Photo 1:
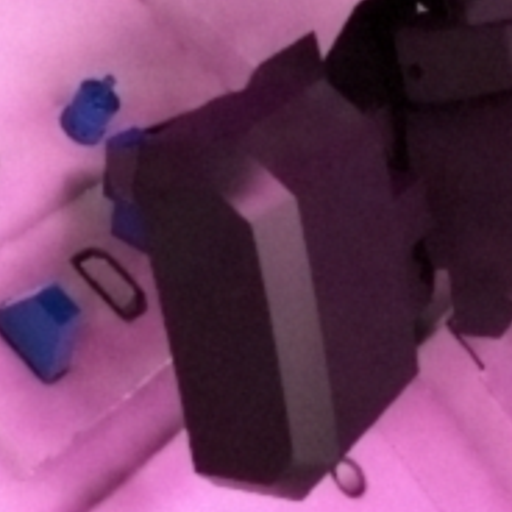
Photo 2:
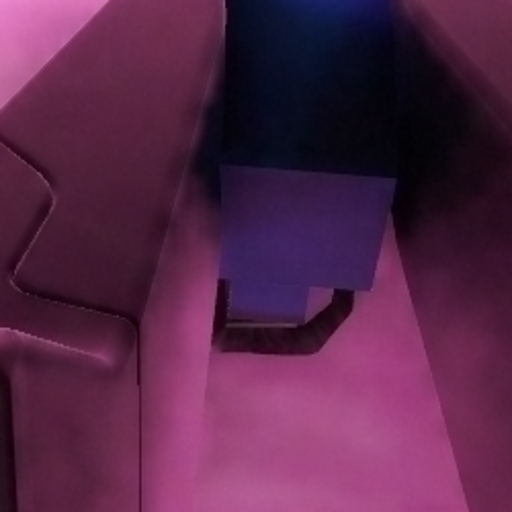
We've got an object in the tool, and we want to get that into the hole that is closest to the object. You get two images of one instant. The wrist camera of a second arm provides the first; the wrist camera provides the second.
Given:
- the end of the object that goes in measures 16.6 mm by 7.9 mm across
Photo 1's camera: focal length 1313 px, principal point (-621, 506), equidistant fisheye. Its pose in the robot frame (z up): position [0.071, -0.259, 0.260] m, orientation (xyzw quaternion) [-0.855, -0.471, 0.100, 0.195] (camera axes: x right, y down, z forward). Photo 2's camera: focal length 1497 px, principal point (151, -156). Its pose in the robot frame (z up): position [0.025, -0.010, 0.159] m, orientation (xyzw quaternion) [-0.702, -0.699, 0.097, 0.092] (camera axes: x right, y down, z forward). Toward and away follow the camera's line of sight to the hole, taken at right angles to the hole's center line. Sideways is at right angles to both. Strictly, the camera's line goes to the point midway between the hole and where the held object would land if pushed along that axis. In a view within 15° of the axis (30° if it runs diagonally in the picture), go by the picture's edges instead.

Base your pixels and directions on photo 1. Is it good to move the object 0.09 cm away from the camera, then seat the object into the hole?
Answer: Not yet. Tilt the object's tail end 26° right and 5° towards the camera, pivoting on its leading end. Roll it 5° counterclockwise, as seen from its tail end. Then make that move, and guide it straight in.
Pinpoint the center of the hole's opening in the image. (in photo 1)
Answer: (112, 282)
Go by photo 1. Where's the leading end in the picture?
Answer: (144, 242)
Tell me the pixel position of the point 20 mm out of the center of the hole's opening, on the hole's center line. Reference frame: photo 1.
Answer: (147, 237)
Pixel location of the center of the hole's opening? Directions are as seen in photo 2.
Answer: (276, 224)
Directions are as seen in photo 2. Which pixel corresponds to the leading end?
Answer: (283, 224)
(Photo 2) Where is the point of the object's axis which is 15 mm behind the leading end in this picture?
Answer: (295, 124)
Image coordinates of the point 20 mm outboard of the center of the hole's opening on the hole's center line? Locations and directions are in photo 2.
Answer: (294, 219)
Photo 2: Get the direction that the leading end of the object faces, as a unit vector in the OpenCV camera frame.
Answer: [0.01, 0.67, 0.74]
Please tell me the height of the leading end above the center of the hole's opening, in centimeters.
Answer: 1.87
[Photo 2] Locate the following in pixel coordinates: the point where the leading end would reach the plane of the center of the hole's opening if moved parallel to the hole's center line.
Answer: (267, 228)
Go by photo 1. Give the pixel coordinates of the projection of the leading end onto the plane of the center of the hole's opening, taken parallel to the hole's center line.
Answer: (111, 284)
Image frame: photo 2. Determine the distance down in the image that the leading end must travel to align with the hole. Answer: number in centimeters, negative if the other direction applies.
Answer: -0.04
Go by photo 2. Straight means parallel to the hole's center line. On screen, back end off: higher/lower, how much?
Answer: Higher, 27°
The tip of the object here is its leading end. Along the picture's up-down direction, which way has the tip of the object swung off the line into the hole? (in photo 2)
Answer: Downward
